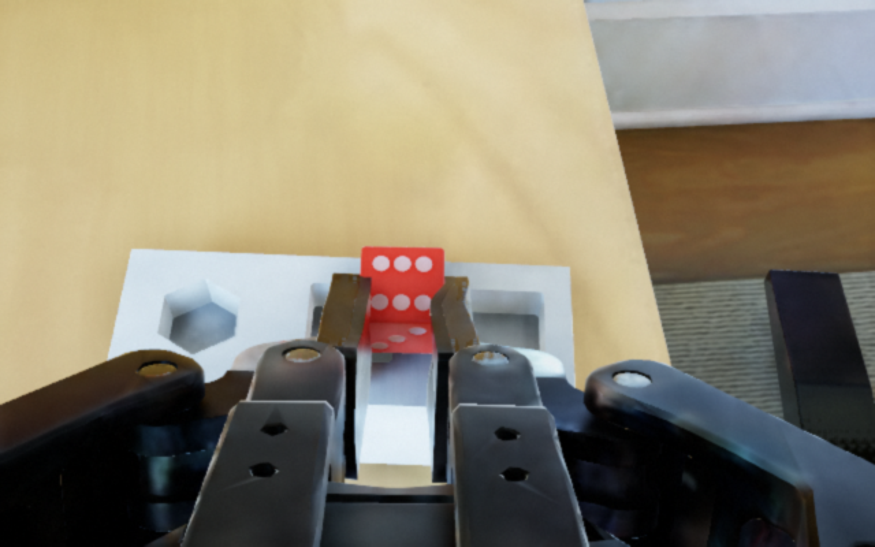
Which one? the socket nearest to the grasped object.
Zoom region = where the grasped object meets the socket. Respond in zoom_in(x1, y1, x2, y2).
zoom_in(220, 120, 540, 440)
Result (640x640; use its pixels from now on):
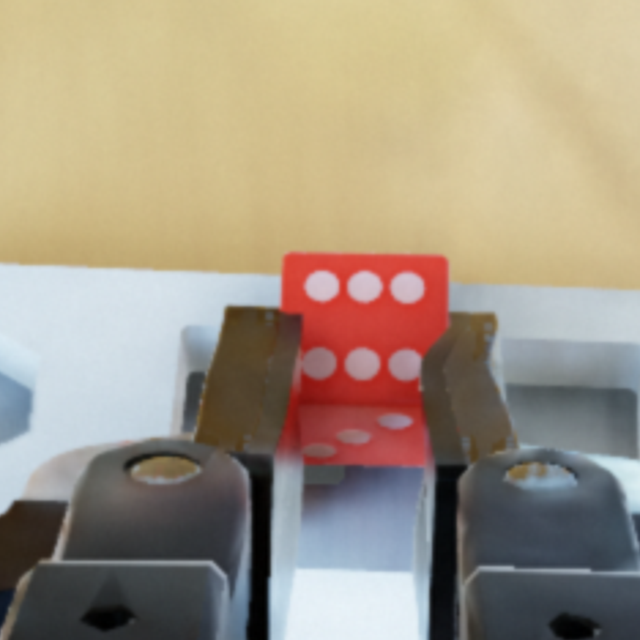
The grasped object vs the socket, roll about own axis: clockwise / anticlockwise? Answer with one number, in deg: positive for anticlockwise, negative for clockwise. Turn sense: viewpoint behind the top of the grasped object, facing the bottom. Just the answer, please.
1
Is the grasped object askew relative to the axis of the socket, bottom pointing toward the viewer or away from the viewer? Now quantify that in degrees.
5 deg away
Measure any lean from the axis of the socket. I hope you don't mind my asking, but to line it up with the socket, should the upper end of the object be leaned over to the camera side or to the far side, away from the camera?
Far side
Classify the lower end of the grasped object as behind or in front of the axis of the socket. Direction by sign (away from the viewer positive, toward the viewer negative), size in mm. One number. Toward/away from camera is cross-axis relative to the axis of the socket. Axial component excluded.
-2
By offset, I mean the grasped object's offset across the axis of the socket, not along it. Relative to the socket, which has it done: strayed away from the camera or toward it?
toward
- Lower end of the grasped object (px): x=364, y=394
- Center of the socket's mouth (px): x=261, y=402
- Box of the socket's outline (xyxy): [164, 324, 353, 484]
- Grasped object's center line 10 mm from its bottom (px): x=364, y=348
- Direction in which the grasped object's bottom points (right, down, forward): [-0.02, 0.45, 0.89]
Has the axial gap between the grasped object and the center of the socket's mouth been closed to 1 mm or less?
No
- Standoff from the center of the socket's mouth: 4 mm
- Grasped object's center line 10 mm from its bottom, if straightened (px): x=365, y=339
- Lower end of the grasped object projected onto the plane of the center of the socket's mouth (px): x=364, y=413
